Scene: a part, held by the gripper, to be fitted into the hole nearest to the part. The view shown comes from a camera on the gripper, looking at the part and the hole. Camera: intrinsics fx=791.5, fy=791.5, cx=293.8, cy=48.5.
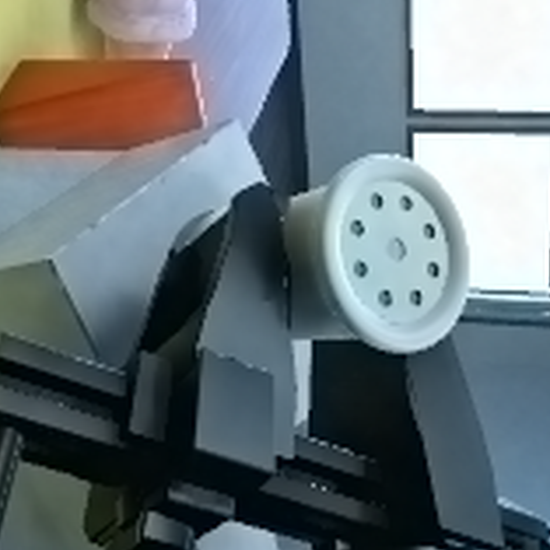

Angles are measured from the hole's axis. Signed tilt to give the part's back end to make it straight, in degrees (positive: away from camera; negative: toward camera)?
+19°
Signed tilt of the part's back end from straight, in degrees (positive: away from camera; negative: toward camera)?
-19°
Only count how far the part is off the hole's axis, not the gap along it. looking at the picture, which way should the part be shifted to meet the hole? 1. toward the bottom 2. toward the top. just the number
1
